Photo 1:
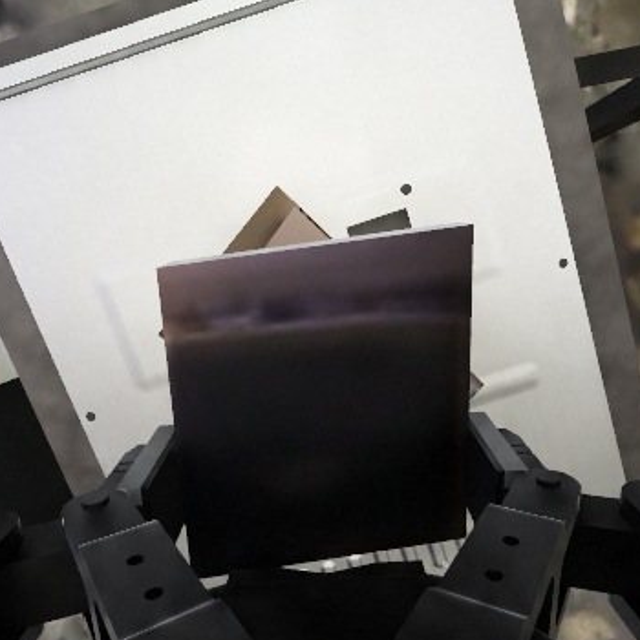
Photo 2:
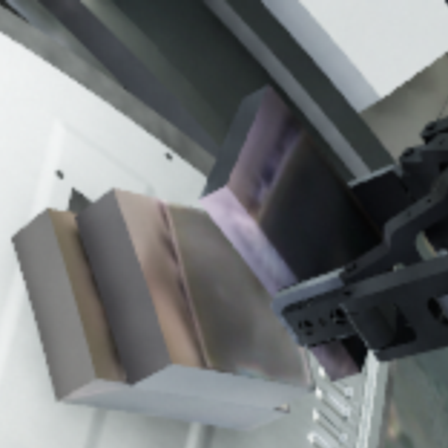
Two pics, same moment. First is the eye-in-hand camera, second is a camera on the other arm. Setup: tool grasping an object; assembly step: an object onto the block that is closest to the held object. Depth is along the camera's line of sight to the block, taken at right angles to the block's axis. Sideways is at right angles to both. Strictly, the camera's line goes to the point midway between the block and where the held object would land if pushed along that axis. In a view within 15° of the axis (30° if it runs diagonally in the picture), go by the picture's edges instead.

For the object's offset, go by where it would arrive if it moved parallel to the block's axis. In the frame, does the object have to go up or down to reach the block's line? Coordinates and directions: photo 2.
It has to go down in the frame.
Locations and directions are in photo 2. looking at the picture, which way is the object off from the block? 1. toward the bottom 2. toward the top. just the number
2
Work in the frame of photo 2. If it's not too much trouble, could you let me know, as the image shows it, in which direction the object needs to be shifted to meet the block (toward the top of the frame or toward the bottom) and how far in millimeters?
Toward the bottom of the frame, 4.6 mm
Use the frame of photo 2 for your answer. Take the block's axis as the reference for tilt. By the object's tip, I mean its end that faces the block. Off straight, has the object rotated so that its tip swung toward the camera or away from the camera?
Toward the camera
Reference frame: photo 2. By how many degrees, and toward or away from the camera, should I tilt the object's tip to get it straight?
2 degrees, away from the camera.
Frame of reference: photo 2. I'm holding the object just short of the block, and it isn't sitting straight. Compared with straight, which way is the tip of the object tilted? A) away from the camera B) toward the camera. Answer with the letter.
B
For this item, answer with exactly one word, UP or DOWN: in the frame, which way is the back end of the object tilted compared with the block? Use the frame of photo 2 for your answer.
DOWN
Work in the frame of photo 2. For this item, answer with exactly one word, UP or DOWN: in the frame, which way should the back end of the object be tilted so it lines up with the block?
UP
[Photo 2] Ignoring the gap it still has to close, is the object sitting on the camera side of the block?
Yes
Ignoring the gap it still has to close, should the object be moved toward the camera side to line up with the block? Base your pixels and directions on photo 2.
No
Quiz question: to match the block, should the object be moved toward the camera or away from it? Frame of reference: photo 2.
Away from it
